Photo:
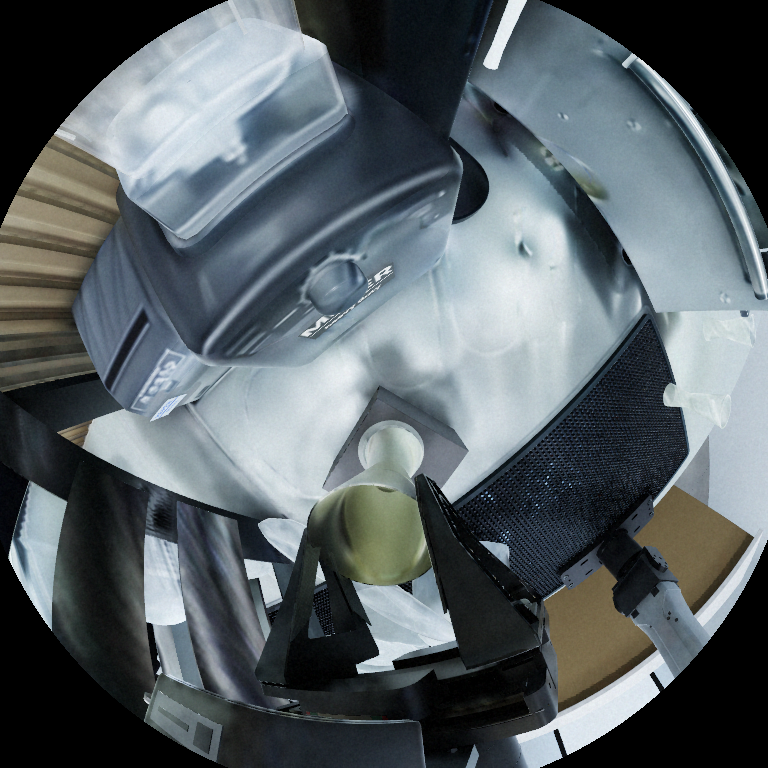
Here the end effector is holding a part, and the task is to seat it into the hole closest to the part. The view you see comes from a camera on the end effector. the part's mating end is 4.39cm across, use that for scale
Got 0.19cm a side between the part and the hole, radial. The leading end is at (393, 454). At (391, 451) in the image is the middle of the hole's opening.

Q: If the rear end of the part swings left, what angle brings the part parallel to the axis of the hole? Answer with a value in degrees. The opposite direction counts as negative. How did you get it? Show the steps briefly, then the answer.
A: Leading end at (393, 454)
50 mm back along its center line: (385, 488)
If it were straight, that would be at (394, 487)
The difference has a component of 9.2 px left
At about 1.68 px/mm, that's 9.2 / 1.68 = 5.5 mm
Its rear end leans asin(5.5 / 50) = 6° that way, so its leading end points right
=> -6
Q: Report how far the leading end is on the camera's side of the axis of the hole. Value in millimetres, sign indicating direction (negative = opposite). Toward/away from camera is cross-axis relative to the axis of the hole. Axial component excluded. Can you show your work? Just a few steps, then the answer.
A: Leading end at (393, 454), hole at (391, 451)
Gap along the axis ≈ 23.2 mm
Pushed straight in, it lands at (393, 443)
Its miss has a component of 7.9 px closer to the camera
Scale that way ≈ 1.1 px/mm
Offset = 7.9 / 1.1 = 7.2 mm
=> 7.2
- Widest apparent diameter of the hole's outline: 57 px
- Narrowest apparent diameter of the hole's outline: 51 px
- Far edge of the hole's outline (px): (391, 476)
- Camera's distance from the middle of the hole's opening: 24.3 cm
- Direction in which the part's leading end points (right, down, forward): [0.13, -0.17, 0.98]
